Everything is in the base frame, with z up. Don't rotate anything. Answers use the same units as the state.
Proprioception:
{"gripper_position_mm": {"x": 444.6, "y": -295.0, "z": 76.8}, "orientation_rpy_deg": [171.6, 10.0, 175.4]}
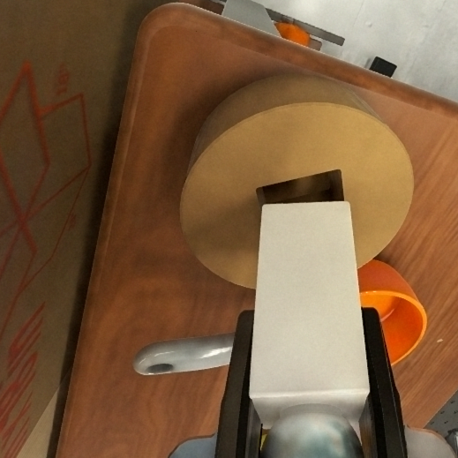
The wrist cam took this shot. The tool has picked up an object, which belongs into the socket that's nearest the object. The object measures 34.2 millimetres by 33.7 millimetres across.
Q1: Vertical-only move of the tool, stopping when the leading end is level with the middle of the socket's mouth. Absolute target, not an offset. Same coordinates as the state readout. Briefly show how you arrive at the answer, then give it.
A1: Now at {"x": 444.6, "y": -295.0, "z": 76.8}
Move by {"x": 0.0, "y": 0.0, "z": -6.4}
x: 444.6 + 0.0 = 444.6
y: -295.0 + 0.0 = -295.0
z: 76.8 - 6.4 = 70.4
So: {"x": 444.6, "y": -295.0, "z": 70.4}
